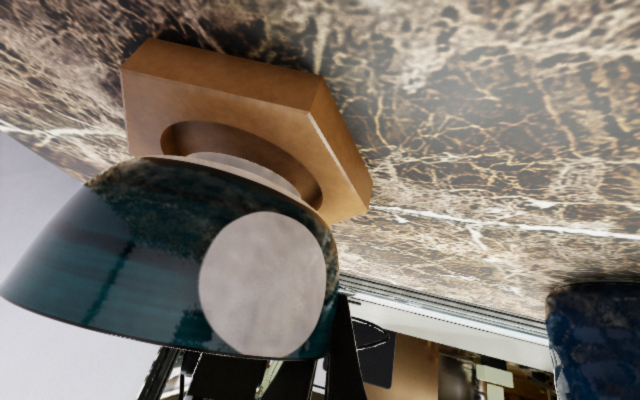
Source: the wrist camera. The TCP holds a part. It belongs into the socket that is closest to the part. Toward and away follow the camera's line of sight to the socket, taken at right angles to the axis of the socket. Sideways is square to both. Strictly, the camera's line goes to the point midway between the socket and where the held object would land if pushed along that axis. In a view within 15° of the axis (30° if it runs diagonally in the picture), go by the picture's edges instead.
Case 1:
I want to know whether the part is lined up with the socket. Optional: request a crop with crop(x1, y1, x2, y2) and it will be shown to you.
crop(20, 20, 400, 400)
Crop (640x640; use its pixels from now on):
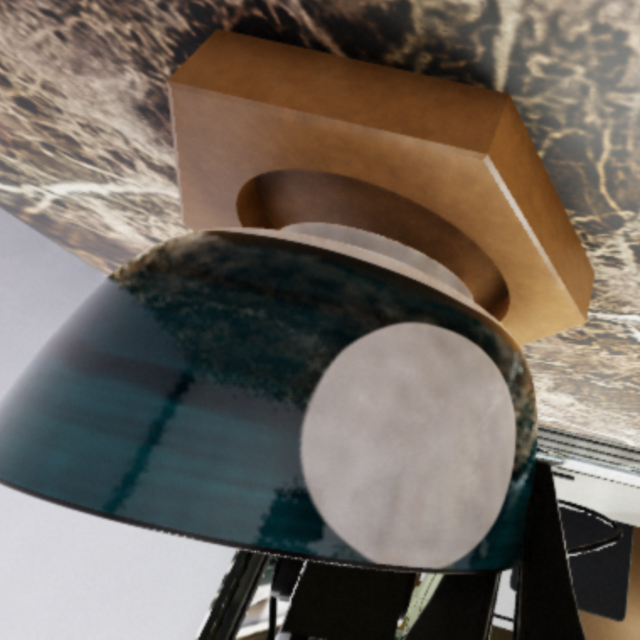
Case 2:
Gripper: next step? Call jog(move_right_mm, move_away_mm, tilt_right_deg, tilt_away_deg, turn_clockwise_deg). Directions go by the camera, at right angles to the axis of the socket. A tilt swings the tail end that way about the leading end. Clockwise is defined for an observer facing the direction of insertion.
jog(-0.8, 4.9, -3, -5, 0)
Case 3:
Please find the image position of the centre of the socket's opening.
x=378, y=272
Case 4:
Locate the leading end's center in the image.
x=379, y=278
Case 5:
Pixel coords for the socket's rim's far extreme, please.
x=359, y=315
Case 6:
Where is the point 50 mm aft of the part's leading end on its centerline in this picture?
x=315, y=450
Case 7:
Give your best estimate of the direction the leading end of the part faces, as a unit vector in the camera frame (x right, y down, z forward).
[0.22, -0.90, 0.37]
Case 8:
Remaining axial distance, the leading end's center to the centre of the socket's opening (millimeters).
3.9 mm
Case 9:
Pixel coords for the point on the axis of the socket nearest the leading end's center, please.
x=373, y=283
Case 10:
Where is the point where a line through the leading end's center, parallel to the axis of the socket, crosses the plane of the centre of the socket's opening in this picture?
x=383, y=267
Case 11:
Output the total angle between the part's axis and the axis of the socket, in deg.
6°
